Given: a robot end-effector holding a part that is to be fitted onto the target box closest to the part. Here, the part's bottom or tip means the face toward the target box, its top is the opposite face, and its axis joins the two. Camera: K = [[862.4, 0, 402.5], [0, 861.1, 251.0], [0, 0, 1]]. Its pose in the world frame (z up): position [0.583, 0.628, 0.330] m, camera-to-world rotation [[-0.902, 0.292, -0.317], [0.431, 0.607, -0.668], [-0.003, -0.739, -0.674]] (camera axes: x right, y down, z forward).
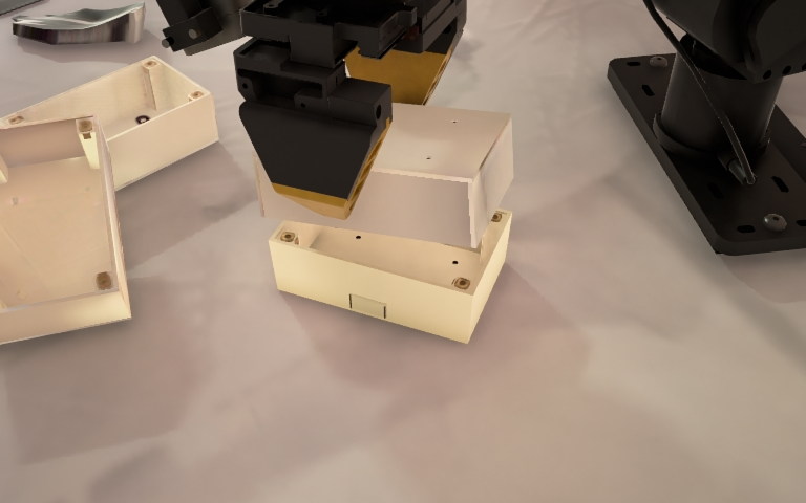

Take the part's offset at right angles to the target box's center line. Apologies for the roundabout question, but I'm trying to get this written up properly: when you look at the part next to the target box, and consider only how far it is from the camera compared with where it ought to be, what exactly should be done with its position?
Move it farther from the camera
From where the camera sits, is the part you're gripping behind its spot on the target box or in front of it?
In front
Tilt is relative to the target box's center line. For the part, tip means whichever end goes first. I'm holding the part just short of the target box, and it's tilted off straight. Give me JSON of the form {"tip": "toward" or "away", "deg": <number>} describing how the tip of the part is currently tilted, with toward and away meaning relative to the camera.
{"tip": "toward", "deg": 8}
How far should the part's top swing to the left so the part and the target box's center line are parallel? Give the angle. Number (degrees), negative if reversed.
-4
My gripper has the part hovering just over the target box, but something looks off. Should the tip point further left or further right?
Further left.
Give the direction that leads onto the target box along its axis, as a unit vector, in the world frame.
[0.00, 0.00, -1.00]
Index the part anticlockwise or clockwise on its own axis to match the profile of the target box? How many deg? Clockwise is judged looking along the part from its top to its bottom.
1° clockwise
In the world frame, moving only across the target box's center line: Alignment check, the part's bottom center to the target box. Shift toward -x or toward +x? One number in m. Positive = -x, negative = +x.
+0.0024
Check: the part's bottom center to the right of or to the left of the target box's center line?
Left
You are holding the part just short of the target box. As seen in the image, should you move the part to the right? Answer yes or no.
Yes
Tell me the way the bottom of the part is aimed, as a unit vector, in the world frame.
[0.00, 0.16, -0.99]
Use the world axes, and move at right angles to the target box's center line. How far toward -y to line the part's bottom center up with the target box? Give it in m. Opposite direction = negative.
+0.0023
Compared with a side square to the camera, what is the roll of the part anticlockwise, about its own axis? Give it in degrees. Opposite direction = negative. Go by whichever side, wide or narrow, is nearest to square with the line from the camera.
-24
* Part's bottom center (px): [389, 196]
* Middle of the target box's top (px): [392, 225]
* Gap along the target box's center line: 0.0219 m
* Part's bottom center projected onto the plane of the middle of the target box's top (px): [390, 229]
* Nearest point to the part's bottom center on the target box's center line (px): [392, 192]
